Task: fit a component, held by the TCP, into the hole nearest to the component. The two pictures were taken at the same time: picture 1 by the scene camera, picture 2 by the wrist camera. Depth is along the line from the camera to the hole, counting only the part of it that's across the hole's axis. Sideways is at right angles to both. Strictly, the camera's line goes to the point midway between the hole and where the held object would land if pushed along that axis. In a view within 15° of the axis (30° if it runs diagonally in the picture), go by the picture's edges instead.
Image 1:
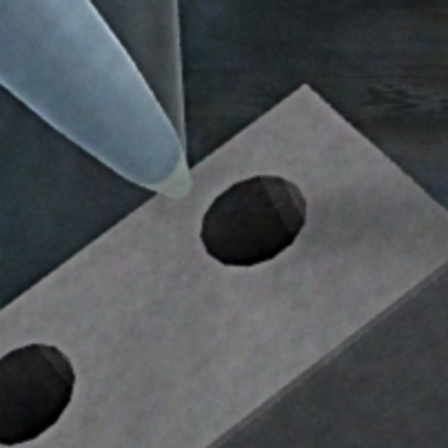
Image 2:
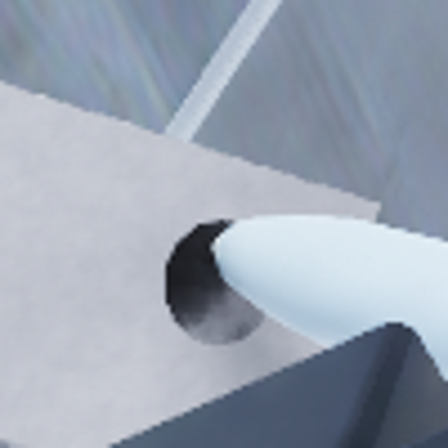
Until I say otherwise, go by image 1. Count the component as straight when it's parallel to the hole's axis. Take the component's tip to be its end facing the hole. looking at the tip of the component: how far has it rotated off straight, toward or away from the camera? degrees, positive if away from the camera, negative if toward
+6°
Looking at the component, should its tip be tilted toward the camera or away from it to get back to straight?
toward
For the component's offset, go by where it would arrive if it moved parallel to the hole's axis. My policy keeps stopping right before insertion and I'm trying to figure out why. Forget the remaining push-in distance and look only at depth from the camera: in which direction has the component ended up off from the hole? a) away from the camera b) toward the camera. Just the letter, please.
a
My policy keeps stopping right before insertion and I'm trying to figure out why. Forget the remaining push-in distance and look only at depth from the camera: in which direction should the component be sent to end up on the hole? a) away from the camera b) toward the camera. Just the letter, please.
b
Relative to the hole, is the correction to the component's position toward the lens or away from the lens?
Toward the lens
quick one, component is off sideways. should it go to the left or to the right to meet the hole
to the right
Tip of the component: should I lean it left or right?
Left.
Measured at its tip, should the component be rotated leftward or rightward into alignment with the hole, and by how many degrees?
Leftward, 7°
